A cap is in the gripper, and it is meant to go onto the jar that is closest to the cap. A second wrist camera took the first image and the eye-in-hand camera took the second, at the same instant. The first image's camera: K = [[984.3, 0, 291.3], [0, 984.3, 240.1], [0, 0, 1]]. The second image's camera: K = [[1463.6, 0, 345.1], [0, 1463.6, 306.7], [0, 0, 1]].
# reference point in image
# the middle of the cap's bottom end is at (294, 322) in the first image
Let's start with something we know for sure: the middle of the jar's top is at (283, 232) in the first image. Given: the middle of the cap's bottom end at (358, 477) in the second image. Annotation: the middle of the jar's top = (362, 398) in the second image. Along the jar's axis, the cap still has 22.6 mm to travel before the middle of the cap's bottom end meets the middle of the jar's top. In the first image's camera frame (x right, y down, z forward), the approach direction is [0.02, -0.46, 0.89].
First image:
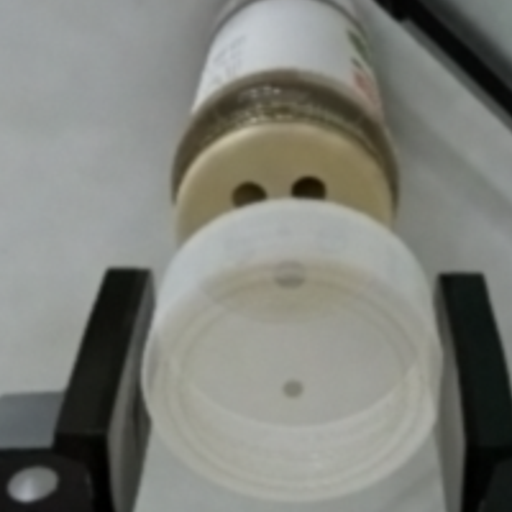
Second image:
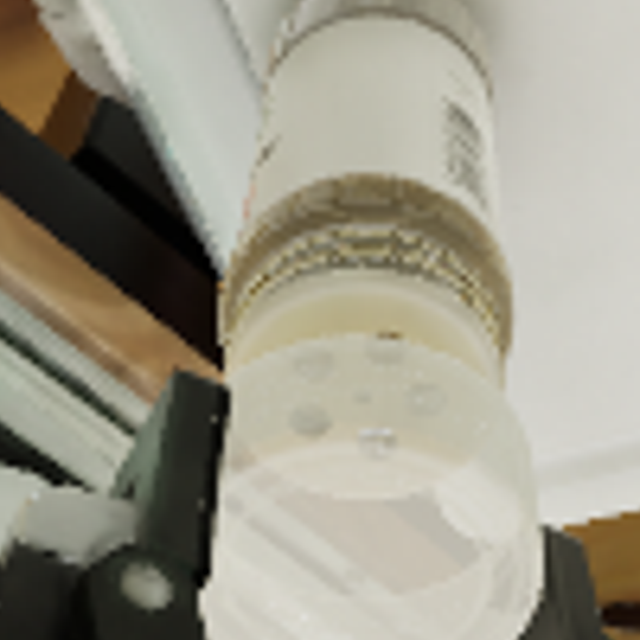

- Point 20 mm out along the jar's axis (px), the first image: (280, 289)
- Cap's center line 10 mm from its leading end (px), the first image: (293, 358)
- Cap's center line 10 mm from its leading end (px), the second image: (356, 532)
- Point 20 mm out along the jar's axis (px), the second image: (358, 494)
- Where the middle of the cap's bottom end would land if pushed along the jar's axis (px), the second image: (362, 369)
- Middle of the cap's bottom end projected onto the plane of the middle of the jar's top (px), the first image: (296, 254)
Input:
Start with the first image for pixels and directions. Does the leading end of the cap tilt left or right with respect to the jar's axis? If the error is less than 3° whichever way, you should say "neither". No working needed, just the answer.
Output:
neither
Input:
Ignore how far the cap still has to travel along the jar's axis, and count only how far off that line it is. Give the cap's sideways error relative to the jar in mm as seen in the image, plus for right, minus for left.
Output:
+2.5 mm
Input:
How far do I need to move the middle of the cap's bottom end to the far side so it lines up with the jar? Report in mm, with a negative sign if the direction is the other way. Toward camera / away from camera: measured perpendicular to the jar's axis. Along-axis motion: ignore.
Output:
-4.4
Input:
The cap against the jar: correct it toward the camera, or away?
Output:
toward the camera
